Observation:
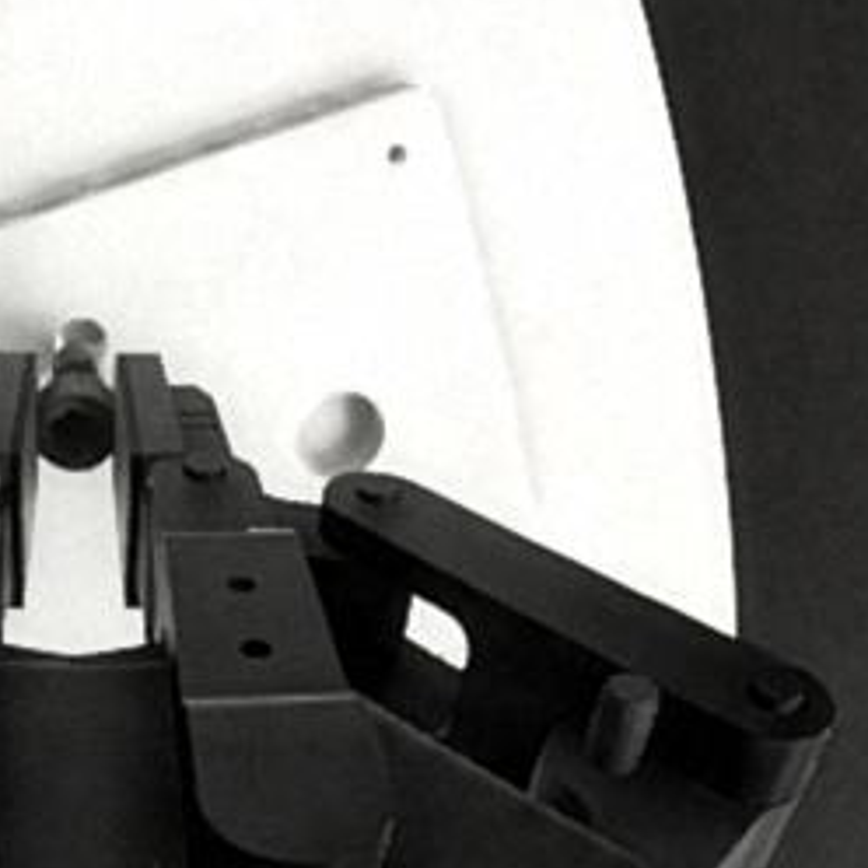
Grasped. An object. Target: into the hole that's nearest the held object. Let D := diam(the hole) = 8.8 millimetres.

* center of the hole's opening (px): (81,342)
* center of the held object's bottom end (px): (78,362)
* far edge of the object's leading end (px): (77,384)
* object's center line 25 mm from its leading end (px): (75,424)
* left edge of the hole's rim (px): (55,341)
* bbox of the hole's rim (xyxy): [55, 317, 107, 367]
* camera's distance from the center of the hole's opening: 18.3 cm
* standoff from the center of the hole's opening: 6 mm
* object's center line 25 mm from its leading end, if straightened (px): (75,416)
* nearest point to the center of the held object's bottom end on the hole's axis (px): (81,353)
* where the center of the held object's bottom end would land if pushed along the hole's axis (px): (79,351)
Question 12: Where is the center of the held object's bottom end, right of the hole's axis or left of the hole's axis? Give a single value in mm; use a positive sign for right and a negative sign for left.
0
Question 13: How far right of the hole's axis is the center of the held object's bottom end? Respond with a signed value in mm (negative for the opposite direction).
0
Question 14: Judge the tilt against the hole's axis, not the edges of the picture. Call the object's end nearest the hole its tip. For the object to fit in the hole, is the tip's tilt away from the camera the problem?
No
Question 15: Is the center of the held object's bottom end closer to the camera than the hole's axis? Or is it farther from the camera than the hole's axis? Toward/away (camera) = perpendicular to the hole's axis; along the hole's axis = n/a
farther
